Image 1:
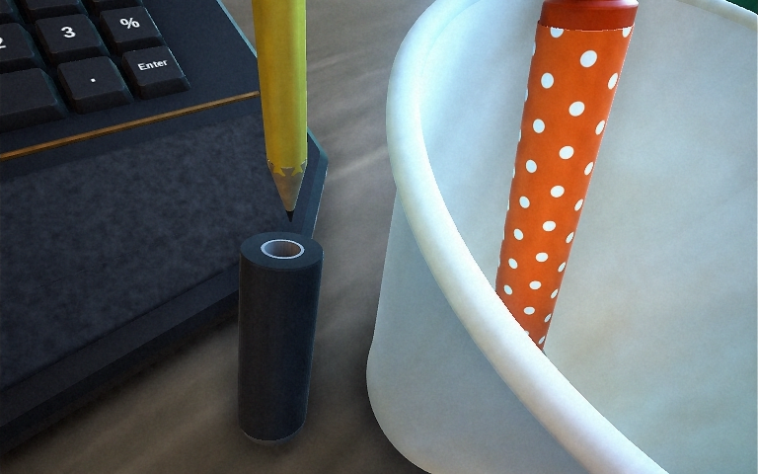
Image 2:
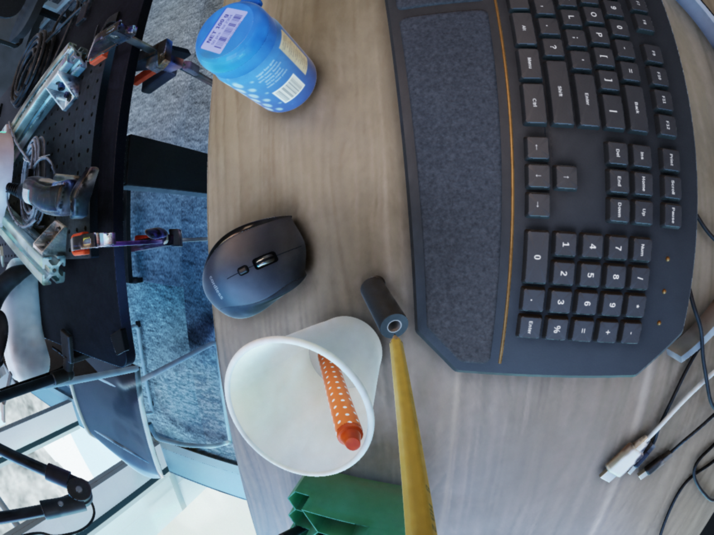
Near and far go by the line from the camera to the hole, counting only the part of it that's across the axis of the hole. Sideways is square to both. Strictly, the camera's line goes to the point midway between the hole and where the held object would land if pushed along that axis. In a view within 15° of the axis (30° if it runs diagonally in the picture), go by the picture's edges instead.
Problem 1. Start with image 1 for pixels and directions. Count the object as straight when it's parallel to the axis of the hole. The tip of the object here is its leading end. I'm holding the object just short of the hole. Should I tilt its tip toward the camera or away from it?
Toward the camera.
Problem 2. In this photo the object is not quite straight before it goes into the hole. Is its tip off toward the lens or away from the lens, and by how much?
Away from the lens, 22°
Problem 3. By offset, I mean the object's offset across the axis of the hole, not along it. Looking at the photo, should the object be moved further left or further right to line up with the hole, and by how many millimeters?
Further left, 1.3 mm
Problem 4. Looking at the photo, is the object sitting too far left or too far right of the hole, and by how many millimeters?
Too far right, 1.3 mm
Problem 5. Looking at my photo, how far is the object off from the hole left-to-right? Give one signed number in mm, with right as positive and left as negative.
+1.3 mm
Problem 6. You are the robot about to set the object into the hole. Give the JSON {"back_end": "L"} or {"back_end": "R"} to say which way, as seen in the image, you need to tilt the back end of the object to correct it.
{"back_end": "R"}
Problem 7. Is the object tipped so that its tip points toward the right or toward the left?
Its tip points toward the right.
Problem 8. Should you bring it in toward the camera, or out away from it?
Out away from it
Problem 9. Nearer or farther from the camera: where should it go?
farther
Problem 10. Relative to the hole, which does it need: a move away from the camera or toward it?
away
